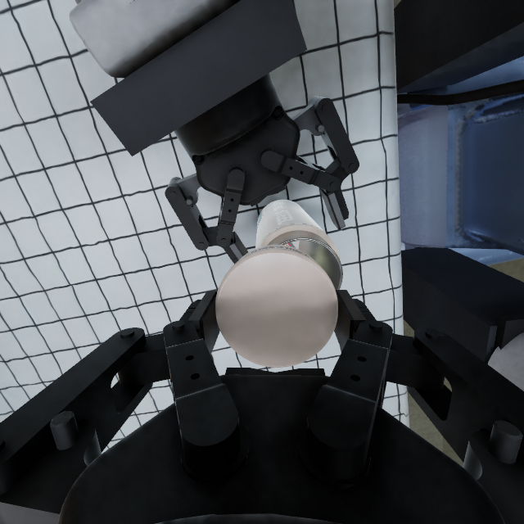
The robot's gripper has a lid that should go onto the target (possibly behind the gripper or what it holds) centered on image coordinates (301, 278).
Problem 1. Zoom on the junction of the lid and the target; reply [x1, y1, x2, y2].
[100, 120, 350, 370]
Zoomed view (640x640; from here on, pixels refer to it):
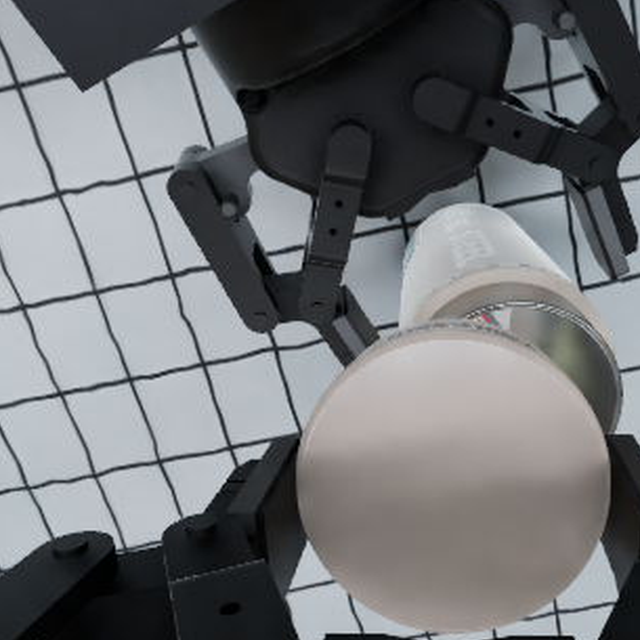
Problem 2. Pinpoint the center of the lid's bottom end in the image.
(452, 451)
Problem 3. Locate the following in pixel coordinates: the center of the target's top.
(515, 405)
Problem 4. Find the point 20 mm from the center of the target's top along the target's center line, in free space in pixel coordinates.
(527, 440)
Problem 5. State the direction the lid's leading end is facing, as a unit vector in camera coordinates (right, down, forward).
[0.06, -0.14, 0.99]
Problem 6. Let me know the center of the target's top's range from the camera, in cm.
17.9 cm
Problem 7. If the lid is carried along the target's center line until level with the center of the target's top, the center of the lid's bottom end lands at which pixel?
(449, 423)
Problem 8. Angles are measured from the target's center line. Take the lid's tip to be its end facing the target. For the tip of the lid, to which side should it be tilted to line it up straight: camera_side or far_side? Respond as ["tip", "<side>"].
["tip", "camera_side"]
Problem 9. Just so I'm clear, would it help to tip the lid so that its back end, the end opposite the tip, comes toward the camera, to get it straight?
No
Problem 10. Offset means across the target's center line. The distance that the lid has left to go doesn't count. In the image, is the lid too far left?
Yes
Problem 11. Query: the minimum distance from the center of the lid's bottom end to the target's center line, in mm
17.6
